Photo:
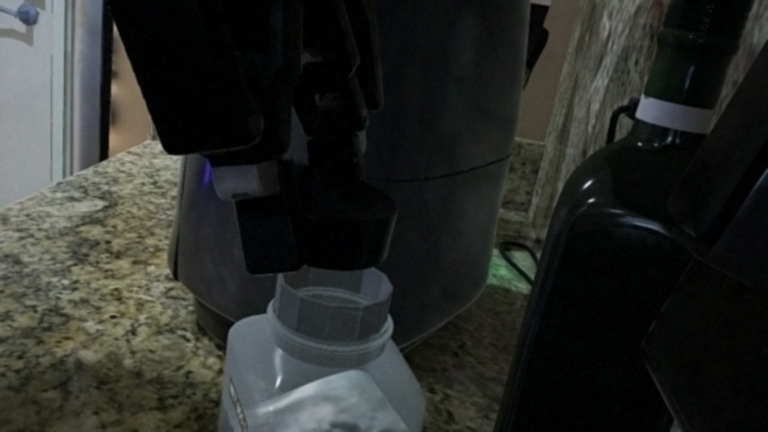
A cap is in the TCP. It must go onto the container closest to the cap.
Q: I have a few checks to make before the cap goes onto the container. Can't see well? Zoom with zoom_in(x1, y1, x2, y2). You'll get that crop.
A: zoom_in(180, 80, 520, 420)
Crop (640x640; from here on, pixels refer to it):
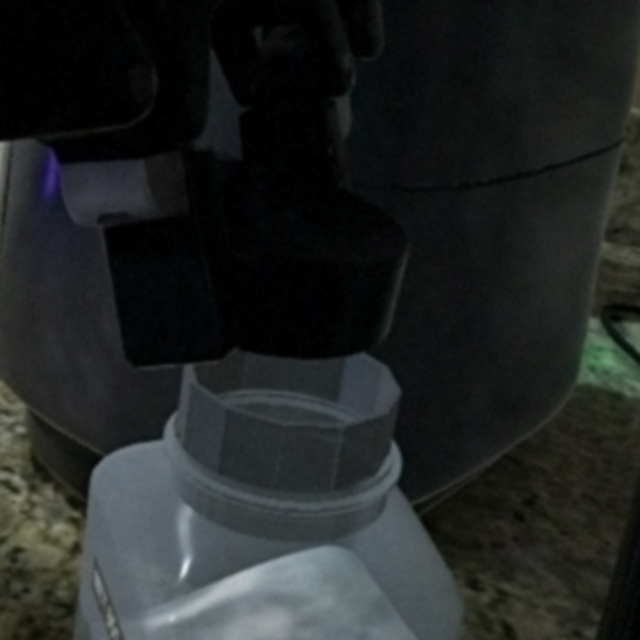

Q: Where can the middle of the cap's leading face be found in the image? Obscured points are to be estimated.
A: [255, 295]

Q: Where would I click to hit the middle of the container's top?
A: [293, 374]

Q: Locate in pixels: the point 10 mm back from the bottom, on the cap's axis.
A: [266, 249]

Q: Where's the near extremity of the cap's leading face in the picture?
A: [243, 353]

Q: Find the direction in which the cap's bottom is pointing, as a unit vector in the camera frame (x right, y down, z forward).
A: [-0.25, 0.91, 0.33]

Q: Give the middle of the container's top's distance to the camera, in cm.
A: 28.5 cm

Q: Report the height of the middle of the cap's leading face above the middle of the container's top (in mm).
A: 27.5

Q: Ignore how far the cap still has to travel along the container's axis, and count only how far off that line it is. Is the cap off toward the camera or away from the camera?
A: toward the camera

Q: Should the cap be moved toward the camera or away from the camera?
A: away from the camera

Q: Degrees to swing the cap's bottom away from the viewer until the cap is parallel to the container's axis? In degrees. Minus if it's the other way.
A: -1

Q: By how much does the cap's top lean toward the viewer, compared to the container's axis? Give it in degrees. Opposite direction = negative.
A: 1

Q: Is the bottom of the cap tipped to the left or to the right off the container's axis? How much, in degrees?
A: 5° left

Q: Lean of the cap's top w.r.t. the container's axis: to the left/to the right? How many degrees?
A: 5° right
